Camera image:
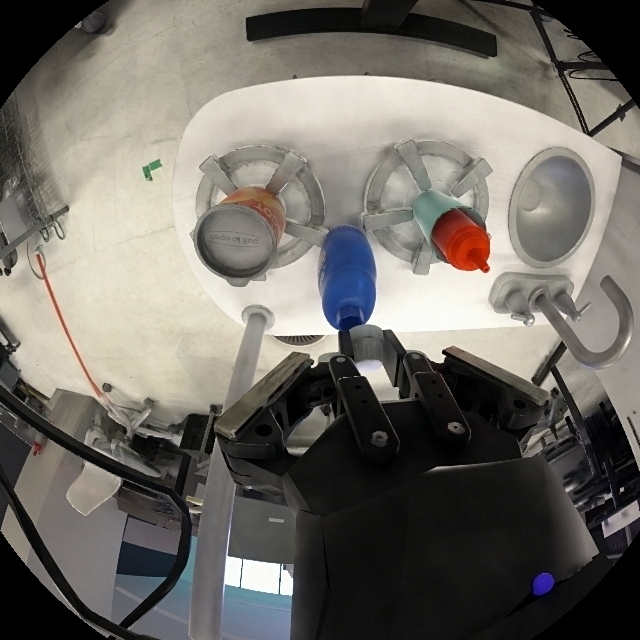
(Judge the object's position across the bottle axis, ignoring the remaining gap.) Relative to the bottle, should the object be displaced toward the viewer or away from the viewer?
Away from the viewer
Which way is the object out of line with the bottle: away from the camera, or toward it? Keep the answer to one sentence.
It is out of line toward the camera.
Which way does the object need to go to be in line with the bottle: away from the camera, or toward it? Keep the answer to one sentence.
It needs to go away from the camera.
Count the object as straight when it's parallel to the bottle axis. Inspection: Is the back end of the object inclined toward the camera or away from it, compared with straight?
The back end is inclined 15° away from the camera.
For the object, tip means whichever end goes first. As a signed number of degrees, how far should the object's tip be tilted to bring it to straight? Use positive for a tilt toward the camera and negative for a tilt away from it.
-15°
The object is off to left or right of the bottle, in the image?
Right
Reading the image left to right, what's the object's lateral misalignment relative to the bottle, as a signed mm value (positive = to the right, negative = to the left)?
+8.8 mm
